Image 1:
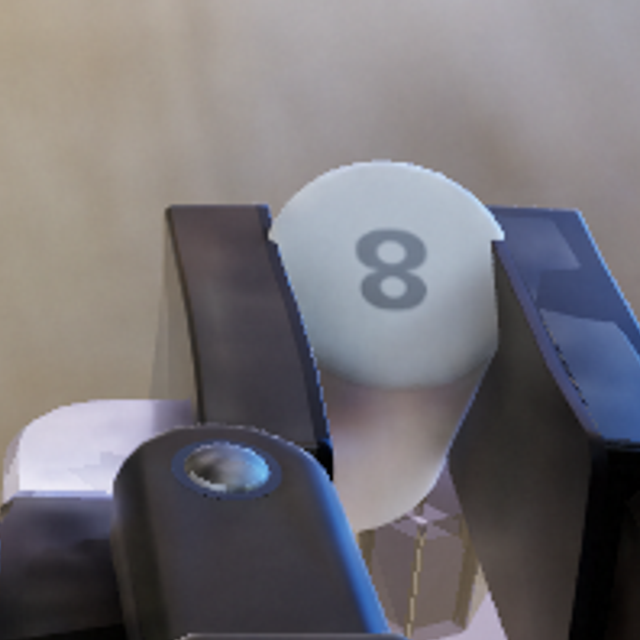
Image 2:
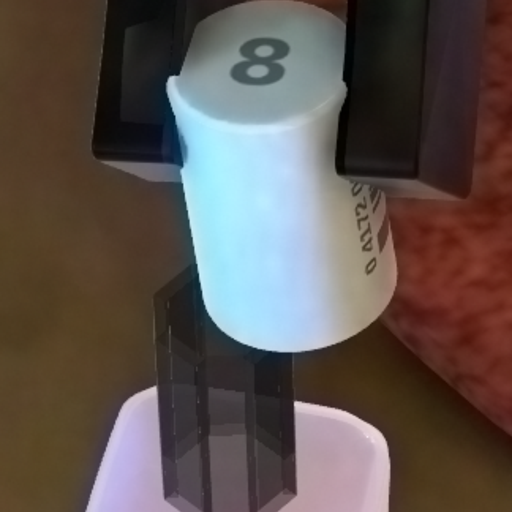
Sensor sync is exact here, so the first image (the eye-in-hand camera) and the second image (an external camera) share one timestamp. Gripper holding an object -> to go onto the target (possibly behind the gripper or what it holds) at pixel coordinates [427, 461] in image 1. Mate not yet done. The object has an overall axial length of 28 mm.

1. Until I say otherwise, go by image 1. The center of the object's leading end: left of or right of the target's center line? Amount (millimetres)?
7.5 mm left

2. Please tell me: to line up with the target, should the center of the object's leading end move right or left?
right

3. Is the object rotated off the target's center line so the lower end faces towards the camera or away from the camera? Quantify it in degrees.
2 degrees away

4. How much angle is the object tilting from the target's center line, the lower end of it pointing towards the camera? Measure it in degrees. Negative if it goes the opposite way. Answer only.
-2
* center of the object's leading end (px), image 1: x=334, y=424
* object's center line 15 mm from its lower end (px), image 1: x=363, y=345
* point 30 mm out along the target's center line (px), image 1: x=449, y=283
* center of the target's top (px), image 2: x=222, y=313
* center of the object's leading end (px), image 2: x=300, y=283
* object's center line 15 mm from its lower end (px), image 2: x=279, y=164
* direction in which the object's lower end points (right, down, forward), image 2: [0.15, 0.71, 0.69]
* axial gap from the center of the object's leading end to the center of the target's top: 6.5 mm
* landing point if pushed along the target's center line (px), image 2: x=301, y=329
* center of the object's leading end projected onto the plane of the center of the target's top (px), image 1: x=332, y=458
